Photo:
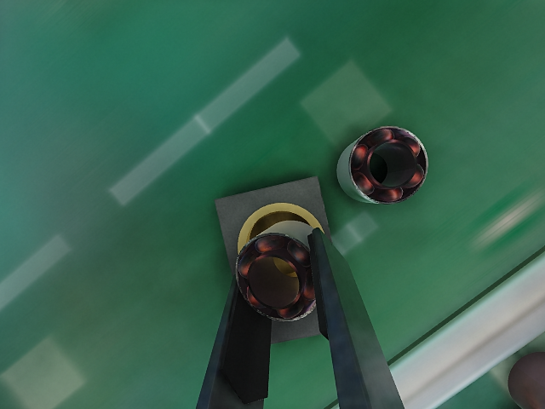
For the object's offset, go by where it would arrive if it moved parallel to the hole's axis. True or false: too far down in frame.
True
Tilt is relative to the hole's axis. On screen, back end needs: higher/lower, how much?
Higher, 5°
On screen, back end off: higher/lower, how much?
Lower, 5°
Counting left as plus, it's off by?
-6.7 mm
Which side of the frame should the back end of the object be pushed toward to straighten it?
Right
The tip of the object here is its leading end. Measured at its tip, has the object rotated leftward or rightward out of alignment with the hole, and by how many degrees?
Rightward, 16°
